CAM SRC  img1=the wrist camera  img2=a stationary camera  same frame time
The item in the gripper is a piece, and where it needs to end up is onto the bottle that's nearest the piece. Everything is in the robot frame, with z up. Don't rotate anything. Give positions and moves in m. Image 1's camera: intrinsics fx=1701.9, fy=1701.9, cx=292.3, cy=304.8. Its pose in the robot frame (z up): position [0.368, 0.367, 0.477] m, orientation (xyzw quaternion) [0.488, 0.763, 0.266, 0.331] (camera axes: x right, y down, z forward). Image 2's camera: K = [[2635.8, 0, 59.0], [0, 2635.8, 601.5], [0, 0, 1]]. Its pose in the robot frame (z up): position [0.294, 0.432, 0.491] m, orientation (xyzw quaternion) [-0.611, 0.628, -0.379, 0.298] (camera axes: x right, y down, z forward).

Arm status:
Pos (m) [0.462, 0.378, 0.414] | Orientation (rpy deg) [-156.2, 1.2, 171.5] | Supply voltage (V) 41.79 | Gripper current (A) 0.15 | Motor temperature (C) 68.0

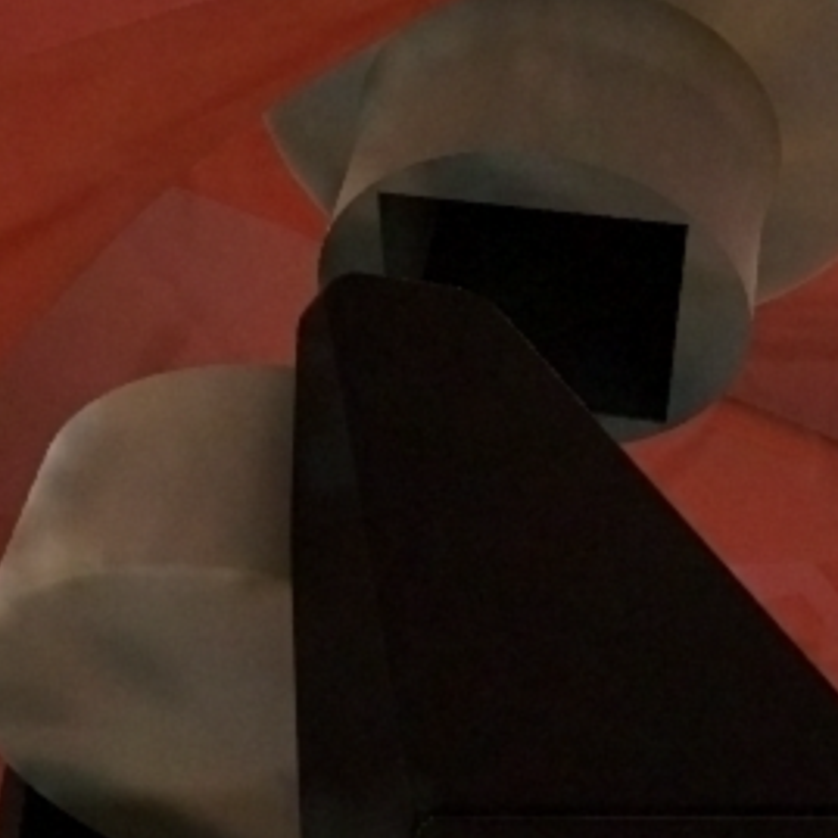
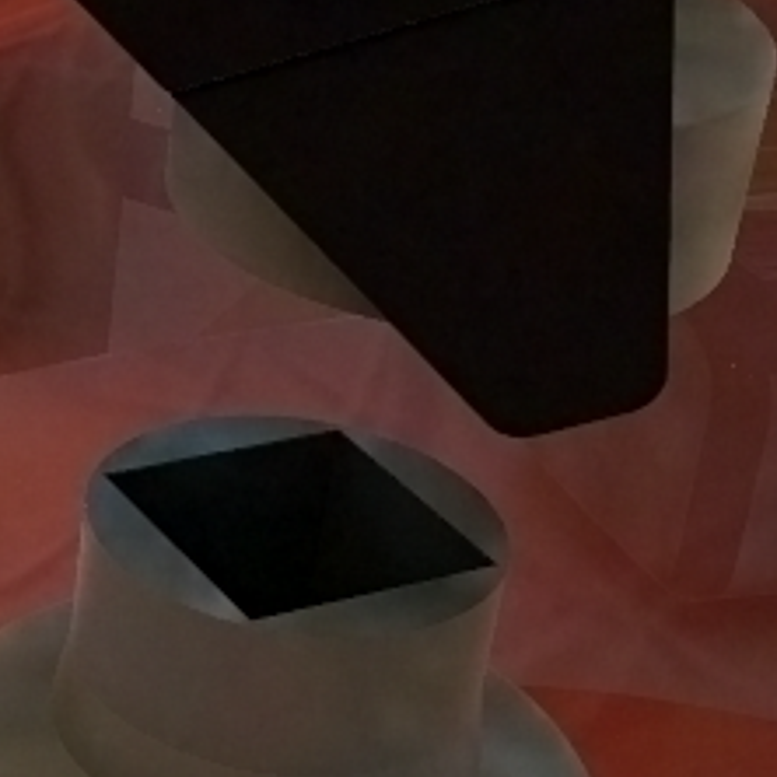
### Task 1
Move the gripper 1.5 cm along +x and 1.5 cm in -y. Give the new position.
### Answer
[0.477, 0.363, 0.414]
